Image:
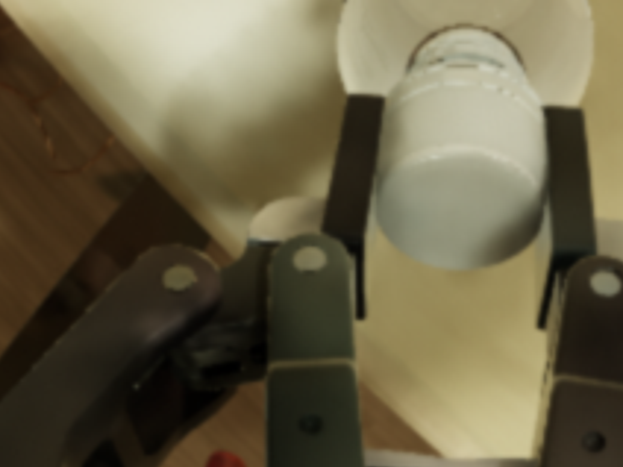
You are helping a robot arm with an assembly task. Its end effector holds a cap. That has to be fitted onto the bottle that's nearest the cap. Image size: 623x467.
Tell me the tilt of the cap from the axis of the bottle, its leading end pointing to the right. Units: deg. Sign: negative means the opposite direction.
2

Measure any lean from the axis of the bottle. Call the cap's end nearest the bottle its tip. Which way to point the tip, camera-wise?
Away from the camera.

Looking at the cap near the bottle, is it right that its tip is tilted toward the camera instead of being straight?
Yes

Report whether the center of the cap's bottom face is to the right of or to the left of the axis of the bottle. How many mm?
0 mm

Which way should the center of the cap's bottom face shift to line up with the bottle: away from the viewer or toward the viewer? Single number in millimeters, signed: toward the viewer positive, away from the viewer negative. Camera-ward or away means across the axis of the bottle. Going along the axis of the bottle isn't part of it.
1

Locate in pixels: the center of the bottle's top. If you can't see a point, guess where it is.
(465, 114)

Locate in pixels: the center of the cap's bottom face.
(463, 128)

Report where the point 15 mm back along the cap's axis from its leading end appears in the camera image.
(461, 182)

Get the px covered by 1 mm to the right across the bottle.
5.1

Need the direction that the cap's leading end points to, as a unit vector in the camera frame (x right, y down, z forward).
[0.00, -0.62, 0.78]

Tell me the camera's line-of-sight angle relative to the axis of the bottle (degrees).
18

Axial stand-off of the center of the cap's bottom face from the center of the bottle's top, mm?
7 mm

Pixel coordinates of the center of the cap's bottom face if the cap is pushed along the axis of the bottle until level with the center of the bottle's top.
(463, 117)
